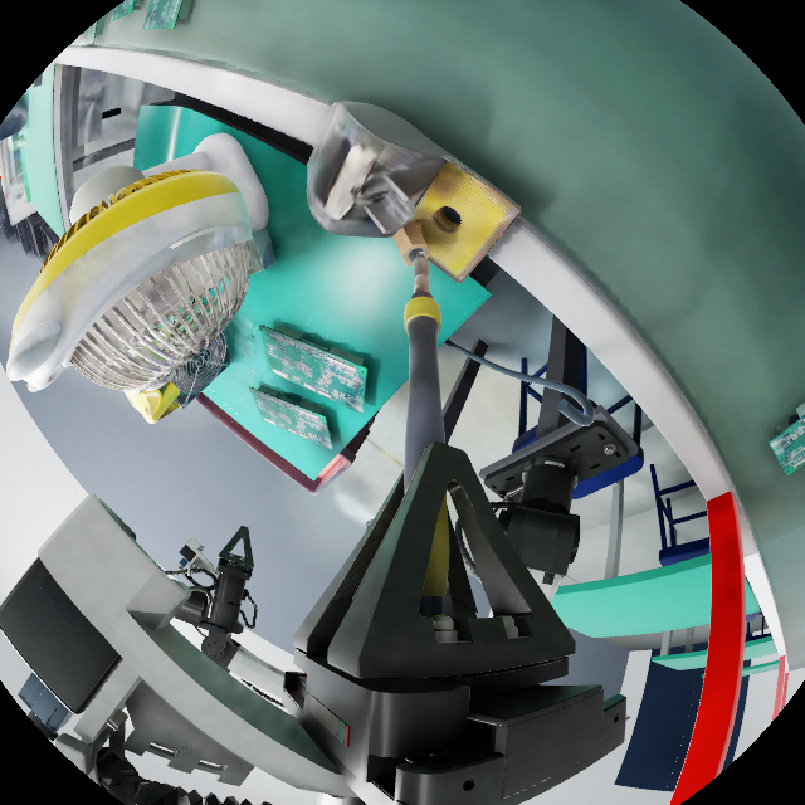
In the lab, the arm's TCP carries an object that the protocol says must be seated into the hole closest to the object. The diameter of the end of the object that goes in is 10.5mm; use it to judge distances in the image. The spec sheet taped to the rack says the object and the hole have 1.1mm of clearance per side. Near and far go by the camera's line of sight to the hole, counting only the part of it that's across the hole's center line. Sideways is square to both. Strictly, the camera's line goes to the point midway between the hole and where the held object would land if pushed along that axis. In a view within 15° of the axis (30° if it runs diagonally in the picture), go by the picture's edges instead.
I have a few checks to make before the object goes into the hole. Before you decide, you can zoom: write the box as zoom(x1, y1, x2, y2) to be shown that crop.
zoom(360, 220, 490, 350)
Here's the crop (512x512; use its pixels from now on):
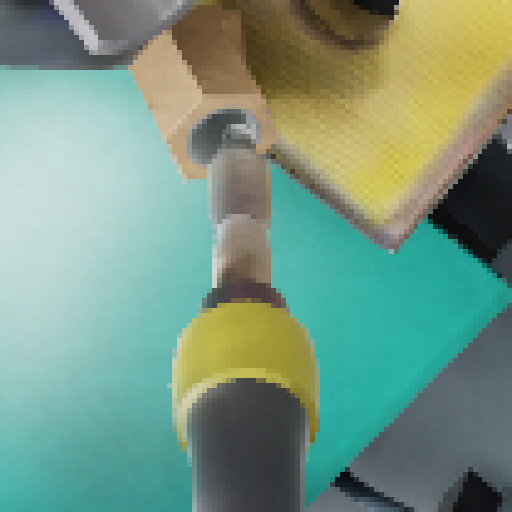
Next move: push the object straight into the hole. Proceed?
Not yet. Swing the object's tail end 12° to the right and 17° away from the viewer, pivoting on its leading end. Shift the object 0.3 cm to the left and 0.1 cm away from the viewer. Then slide it straight in.
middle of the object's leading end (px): x=237, y=129
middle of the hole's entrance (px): x=223, y=138
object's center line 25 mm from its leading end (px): x=239, y=198
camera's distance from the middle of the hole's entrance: 24.7 cm
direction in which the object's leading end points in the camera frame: [0.03, -0.80, 0.61]
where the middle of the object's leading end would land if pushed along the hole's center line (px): x=235, y=125
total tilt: 21°
